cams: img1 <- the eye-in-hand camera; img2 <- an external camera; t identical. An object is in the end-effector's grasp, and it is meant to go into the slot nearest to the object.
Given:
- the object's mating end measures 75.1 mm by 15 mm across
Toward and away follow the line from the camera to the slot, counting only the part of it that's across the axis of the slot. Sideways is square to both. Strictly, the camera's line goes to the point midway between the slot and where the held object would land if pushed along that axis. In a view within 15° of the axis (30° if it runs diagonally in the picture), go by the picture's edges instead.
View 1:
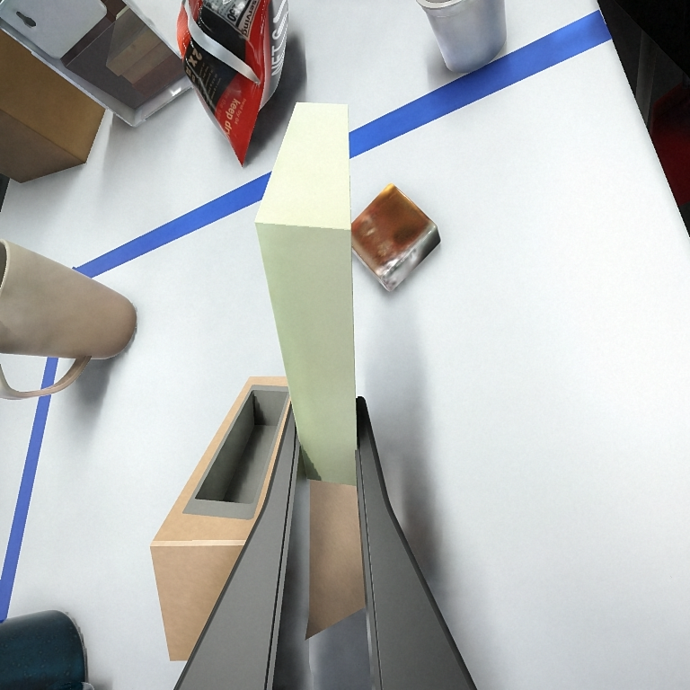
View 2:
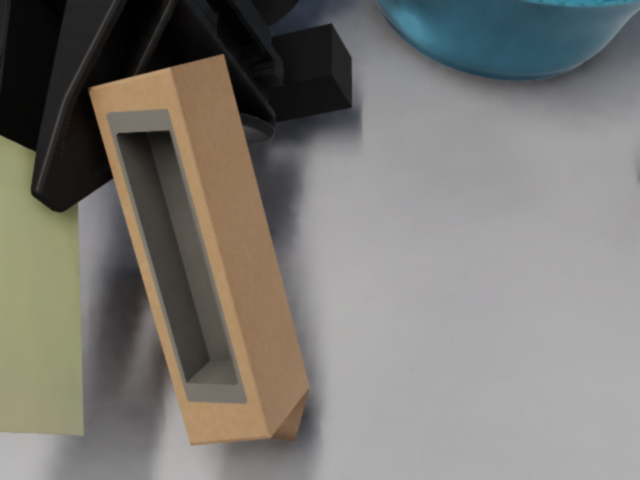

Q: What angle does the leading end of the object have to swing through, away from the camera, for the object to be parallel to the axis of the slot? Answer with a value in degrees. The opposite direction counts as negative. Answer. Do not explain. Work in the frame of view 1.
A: -26
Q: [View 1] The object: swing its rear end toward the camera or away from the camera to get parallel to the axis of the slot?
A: away
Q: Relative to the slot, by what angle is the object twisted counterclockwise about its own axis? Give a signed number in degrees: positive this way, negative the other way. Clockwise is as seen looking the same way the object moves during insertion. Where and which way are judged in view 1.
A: 0
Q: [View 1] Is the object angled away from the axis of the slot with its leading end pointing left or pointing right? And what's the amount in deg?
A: 3° right
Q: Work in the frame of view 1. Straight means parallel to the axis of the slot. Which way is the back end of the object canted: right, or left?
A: It's canted left.
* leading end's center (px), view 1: (334, 385)
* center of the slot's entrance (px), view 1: (252, 432)
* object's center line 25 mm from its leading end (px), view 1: (333, 330)
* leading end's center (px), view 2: (58, 298)
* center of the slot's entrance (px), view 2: (178, 261)
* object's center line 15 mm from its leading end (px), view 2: (23, 292)
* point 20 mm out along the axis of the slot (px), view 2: (145, 283)
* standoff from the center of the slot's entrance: 17.3 mm
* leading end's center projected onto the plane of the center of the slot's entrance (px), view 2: (90, 279)
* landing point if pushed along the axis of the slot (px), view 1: (335, 430)
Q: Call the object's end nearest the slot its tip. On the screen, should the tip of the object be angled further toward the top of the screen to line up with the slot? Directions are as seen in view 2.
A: Yes
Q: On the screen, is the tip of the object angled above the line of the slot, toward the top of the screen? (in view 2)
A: No
